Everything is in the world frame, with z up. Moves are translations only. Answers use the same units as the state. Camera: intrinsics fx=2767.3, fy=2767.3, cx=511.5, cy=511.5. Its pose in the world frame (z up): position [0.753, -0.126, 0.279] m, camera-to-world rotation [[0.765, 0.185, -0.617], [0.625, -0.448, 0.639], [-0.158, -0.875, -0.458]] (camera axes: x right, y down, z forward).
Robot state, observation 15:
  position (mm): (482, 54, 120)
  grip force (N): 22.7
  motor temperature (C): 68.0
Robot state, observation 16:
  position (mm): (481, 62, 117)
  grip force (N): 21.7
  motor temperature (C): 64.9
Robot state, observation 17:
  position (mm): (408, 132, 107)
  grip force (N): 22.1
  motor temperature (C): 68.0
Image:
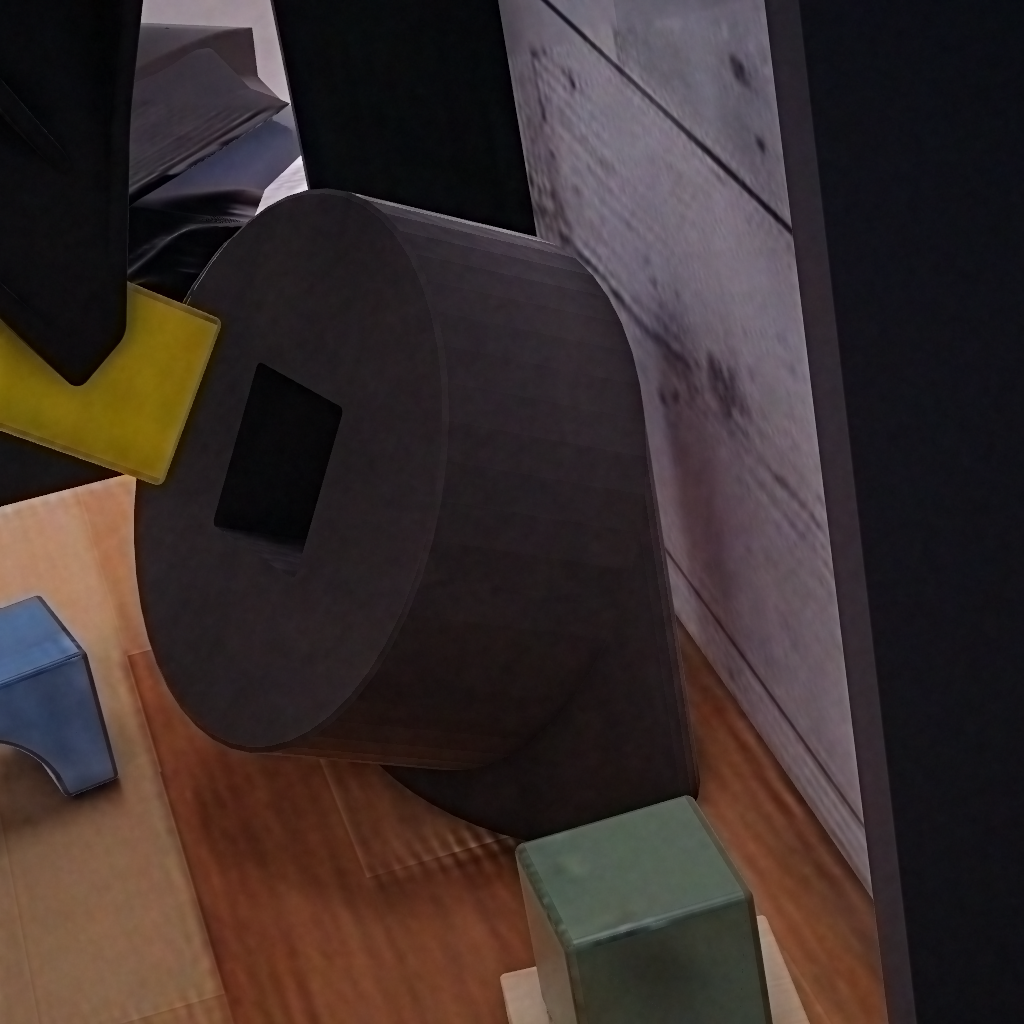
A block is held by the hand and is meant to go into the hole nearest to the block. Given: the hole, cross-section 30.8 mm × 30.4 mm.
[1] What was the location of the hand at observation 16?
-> (481, 62, 117)
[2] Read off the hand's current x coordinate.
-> 408
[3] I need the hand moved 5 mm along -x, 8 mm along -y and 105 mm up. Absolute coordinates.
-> (403, 124, 212)
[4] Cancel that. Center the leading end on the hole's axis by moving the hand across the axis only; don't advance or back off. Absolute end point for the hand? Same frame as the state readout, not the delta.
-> (412, 126, 99)
